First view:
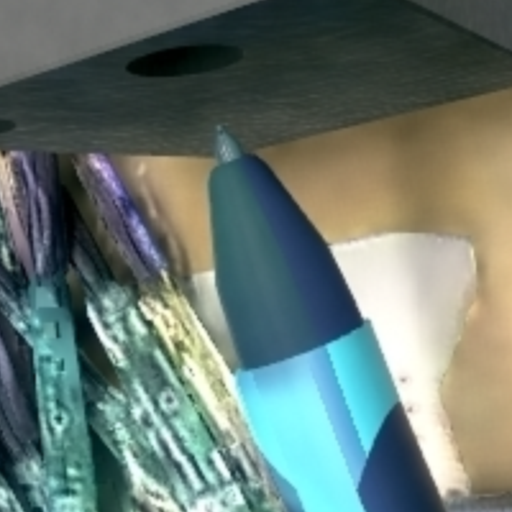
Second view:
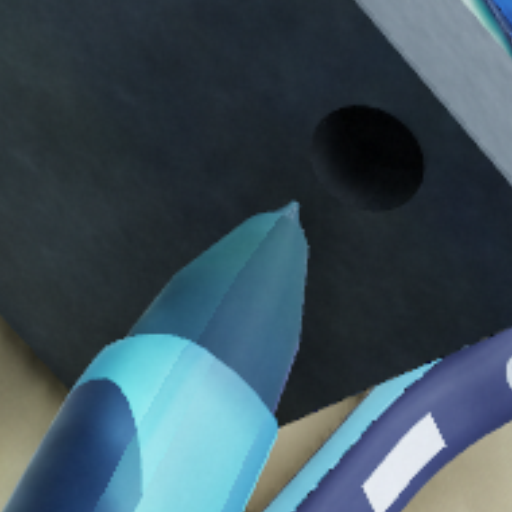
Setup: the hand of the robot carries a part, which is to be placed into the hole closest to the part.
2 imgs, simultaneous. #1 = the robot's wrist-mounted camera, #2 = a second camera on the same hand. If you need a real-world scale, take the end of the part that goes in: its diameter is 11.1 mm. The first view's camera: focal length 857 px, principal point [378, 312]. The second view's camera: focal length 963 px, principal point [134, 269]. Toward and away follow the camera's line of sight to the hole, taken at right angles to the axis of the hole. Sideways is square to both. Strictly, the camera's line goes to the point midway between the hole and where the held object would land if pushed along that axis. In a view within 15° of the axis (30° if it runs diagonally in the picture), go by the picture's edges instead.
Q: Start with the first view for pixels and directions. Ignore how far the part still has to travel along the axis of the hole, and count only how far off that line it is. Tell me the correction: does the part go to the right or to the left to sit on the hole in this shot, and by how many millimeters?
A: To the left, 3 millimeters

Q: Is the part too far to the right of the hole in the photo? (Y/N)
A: Y
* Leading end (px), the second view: [295, 204]
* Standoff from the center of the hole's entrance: 7 mm
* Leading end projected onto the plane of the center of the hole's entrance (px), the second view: [318, 177]
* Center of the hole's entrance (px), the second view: [365, 160]
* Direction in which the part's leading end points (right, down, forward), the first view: [-0.33, -0.94, -0.11]

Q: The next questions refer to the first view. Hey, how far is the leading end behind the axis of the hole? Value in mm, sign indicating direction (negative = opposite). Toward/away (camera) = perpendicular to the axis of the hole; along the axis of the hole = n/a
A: 7

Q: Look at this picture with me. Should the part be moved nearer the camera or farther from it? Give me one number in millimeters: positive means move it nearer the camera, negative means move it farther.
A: +7 mm
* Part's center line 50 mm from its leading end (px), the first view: [344, 471]
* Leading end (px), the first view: [218, 126]

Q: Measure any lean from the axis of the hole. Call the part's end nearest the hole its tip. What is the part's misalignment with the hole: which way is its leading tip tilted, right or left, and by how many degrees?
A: Left, 10 degrees

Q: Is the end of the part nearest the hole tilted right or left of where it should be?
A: left
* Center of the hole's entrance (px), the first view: [186, 61]
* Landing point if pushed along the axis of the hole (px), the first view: [208, 71]

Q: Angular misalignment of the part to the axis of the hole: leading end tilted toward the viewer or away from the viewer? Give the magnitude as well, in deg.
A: 0°

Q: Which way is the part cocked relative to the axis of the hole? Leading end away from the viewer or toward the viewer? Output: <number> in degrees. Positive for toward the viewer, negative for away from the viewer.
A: 0
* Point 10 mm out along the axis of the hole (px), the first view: [201, 142]
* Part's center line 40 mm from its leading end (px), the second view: [144, 458]
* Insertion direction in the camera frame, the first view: [-0.17, -0.98, -0.08]
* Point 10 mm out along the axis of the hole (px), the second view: [334, 199]

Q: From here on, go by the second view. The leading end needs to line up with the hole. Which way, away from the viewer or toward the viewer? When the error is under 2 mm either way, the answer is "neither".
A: Toward

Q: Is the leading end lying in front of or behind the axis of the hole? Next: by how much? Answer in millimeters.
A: Behind, 6 mm

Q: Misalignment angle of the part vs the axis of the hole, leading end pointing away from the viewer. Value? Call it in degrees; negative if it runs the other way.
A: -7

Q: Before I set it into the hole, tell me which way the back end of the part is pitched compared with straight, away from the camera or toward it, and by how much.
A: Away from the camera by 7°
